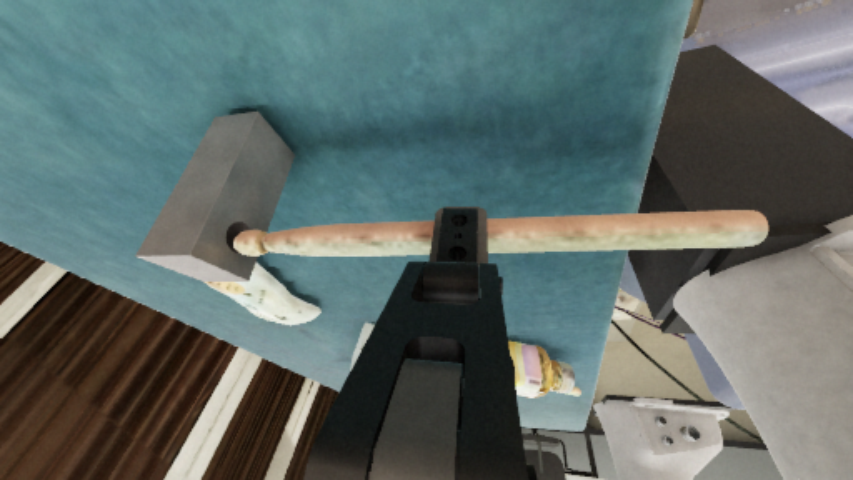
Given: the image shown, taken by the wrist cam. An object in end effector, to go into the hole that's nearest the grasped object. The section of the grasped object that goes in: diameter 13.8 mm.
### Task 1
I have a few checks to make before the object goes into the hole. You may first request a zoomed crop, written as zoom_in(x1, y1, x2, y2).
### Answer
zoom_in(170, 150, 340, 320)
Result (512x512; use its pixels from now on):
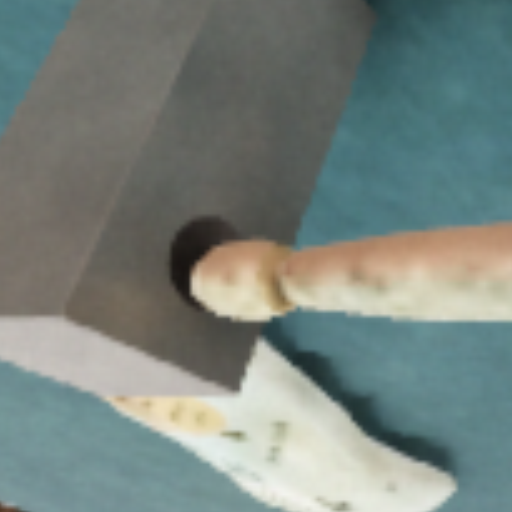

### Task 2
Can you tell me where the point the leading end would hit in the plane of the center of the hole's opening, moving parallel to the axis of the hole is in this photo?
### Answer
(187, 281)

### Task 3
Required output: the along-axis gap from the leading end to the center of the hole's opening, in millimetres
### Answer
2.1 mm

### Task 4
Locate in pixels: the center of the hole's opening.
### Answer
(211, 263)

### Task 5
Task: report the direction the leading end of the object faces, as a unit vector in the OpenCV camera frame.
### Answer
[-0.99, 0.03, 0.14]

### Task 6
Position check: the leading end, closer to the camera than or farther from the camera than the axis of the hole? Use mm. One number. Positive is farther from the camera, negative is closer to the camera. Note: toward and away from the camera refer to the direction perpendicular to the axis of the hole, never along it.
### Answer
-4.9

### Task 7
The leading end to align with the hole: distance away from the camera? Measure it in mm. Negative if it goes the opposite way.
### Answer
4.9

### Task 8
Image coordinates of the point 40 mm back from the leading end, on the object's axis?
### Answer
(414, 274)

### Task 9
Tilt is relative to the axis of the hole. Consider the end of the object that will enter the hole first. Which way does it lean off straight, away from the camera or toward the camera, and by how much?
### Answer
Toward the camera, 5°

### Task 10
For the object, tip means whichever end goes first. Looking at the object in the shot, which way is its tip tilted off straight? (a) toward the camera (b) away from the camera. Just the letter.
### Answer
a

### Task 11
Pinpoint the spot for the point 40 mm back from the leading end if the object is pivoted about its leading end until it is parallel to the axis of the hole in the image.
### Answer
(402, 276)

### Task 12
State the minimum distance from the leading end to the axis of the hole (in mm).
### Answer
5.7 mm
